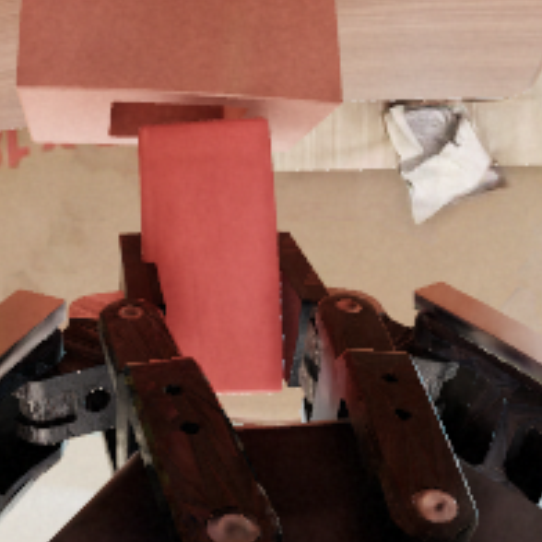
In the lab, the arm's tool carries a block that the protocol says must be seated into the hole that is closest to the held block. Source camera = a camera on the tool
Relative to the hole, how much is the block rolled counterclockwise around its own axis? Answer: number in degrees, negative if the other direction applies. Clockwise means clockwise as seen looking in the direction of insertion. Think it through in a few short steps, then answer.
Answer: Across its leading end, its midline runs from [145, 140] to [267, 132]
Matched to the hole, that would run from [145, 136] to [265, 135]
So it's rolled about 13° counterclockwise
=> 13
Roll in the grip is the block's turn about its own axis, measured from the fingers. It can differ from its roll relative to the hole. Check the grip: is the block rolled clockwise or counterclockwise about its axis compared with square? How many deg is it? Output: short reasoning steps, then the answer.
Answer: Across its leading end, its midline runs from [145, 140] to [267, 132]
Square in the fingers, that would run from [145, 136] to [265, 135]
So it's rolled about 13° counterclockwise
=> 13 degrees counterclockwise
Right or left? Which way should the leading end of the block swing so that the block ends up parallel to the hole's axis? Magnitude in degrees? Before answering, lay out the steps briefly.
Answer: Leading end at [206, 135]
50 mm back along its center line: [216, 346]
If it were straight, that would be at [203, 346]
The difference has a component of 12.6 px right
At about 4.29 px/mm, that's 12.6 / 4.29 = 2.9 mm
Its back end leans asin(2.9 / 50) = 3° that way, so its leading end points left
=> 3 degrees right
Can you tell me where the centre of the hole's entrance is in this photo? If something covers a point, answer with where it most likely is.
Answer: [173, 122]
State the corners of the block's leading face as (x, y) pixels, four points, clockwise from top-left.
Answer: [136, 123], [268, 114], [266, 147], [153, 154]
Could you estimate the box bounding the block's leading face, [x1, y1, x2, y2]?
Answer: [136, 114, 268, 154]
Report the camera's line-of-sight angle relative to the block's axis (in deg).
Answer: 75
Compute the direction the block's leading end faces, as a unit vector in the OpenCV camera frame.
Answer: [-0.03, -1.00, 0.05]
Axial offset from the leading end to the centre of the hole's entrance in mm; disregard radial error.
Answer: 5.9 mm
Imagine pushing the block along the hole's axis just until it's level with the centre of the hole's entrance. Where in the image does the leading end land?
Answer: [206, 112]
